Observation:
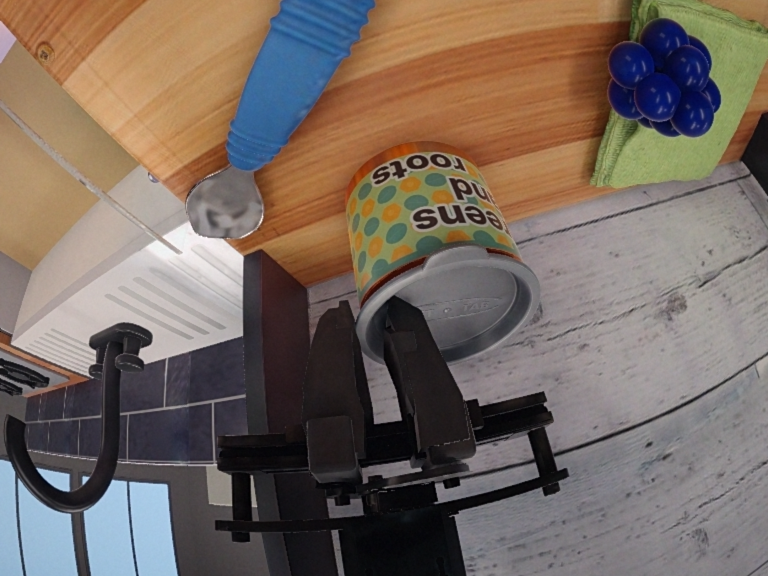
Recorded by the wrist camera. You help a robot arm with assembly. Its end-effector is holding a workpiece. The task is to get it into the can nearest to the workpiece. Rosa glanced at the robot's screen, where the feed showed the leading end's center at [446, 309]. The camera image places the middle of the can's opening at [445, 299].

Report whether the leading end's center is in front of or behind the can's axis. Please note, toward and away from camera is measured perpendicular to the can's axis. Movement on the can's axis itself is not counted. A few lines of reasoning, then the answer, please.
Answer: Leading end at [446, 309], can at [445, 299]
Gap along the axis ≈ 5.7 mm
Pushed straight in, it lands at [443, 295]
Its miss has a component of 4.5 px toward the viewer
Scale that way ≈ 1.19 px/mm
Offset = 4.5 / 1.19 = 3.8 mm
Answer: In front
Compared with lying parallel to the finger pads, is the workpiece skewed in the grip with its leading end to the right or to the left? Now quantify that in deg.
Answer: 0°
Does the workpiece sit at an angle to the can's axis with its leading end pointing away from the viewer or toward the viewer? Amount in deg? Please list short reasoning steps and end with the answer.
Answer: If it were straight, the workpiece would be seen about 66° from end-on
It's seen about 57° from end-on
Its rear end leans 66 - 57 = 9° toward the viewer, so its leading end points away from the viewer
Answer: Away, 9°
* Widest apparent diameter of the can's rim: 165 px
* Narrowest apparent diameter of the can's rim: 72 px
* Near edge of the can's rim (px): [433, 255]
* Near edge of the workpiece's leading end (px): [432, 260]
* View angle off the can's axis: 65°
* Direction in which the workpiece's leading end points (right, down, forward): [-0.14, -0.76, 0.63]
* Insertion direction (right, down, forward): [-0.15, -0.86, 0.49]
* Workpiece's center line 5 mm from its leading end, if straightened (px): [450, 322]
